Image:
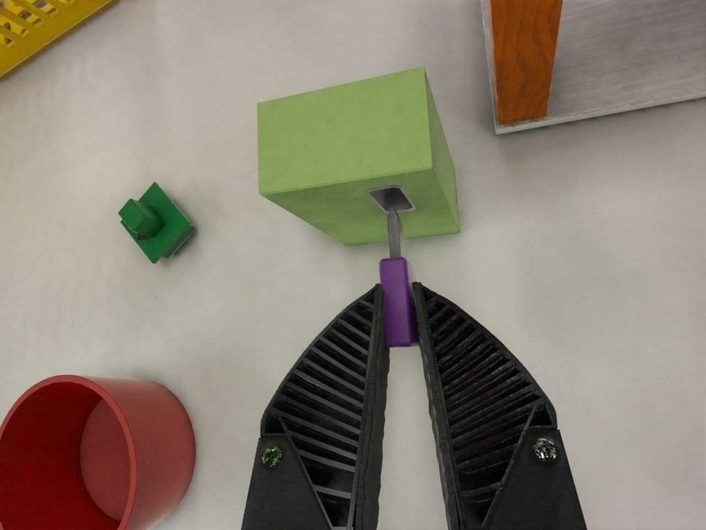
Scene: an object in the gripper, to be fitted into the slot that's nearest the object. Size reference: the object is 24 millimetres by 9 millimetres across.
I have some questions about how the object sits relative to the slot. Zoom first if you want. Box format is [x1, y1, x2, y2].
[290, 180, 510, 400]
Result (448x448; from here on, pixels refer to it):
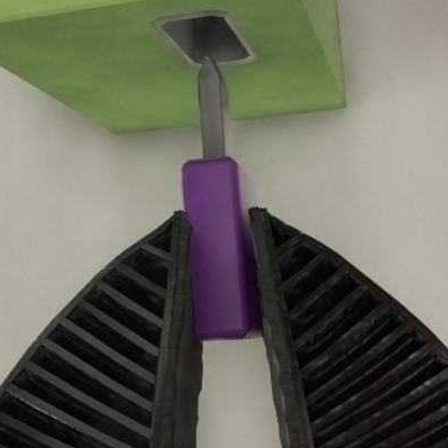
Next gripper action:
Roll the object 3 degrees counterclockwise, as seen from its rear end. Move the object 5.6 mm toward the camera. Then slide it straight in.
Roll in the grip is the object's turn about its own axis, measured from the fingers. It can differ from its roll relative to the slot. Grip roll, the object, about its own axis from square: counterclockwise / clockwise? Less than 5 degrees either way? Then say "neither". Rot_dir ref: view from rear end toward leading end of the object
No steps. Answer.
Counterclockwise
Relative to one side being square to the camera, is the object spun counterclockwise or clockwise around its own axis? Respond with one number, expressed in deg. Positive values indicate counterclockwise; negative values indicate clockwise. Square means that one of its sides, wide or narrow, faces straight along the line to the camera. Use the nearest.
+8
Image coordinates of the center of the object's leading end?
(211, 61)
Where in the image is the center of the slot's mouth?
(208, 41)
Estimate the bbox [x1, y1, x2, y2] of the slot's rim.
[157, 13, 252, 65]
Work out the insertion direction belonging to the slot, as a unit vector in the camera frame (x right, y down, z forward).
[-0.05, -0.98, 0.17]
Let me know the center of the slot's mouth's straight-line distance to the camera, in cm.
15.6 cm
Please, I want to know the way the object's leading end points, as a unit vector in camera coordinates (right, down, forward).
[-0.06, -0.98, 0.17]
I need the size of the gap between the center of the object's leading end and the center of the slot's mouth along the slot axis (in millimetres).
1.6 mm
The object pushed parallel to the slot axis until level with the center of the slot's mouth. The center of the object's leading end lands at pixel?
(210, 51)
